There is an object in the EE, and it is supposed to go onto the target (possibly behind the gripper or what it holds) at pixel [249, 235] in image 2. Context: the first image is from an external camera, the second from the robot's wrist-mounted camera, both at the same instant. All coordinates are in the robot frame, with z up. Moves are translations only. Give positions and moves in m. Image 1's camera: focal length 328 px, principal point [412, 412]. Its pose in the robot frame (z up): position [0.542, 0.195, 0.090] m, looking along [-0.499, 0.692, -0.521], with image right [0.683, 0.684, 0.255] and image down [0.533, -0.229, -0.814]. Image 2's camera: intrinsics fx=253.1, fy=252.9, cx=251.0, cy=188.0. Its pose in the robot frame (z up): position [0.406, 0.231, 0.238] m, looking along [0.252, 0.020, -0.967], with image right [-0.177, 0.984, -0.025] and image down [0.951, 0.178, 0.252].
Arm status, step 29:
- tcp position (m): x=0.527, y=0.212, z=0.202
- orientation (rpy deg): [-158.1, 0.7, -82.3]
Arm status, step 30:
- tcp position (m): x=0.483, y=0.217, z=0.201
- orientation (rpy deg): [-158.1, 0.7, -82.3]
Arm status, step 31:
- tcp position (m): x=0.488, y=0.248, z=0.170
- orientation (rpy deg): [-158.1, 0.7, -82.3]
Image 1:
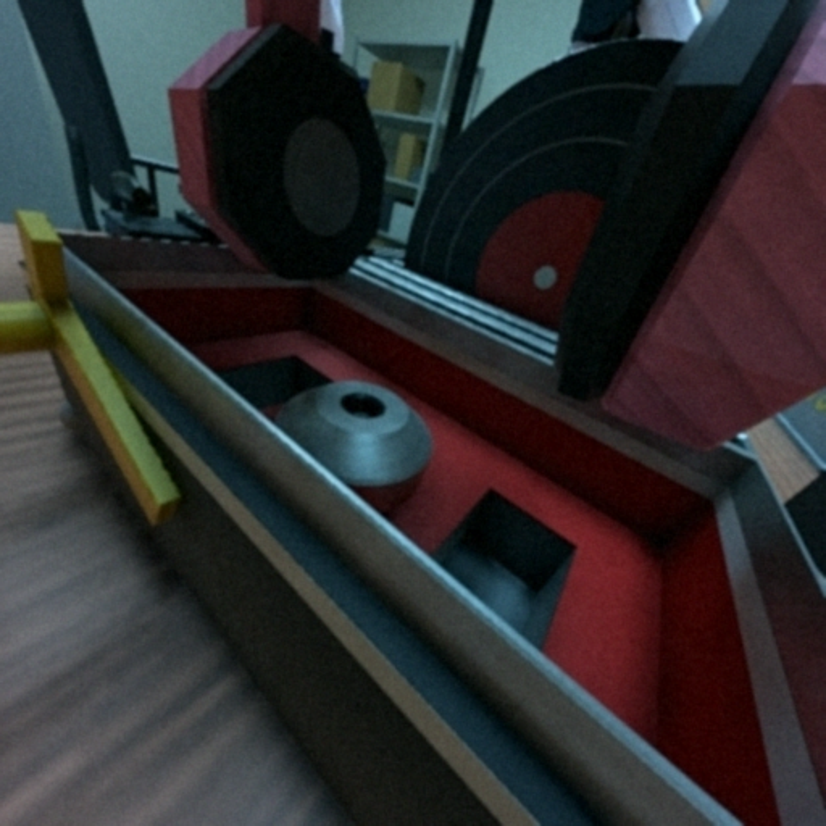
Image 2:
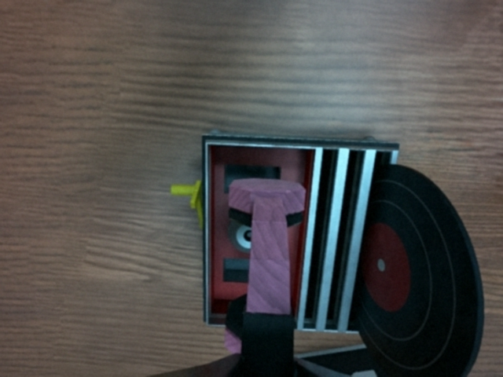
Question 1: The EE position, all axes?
x=0.488, y=0.248, z=0.170
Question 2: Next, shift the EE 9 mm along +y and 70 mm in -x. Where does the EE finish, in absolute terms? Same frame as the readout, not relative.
x=0.418, y=0.257, z=0.170
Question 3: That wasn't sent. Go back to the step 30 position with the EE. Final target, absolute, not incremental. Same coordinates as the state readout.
x=0.483, y=0.217, z=0.201
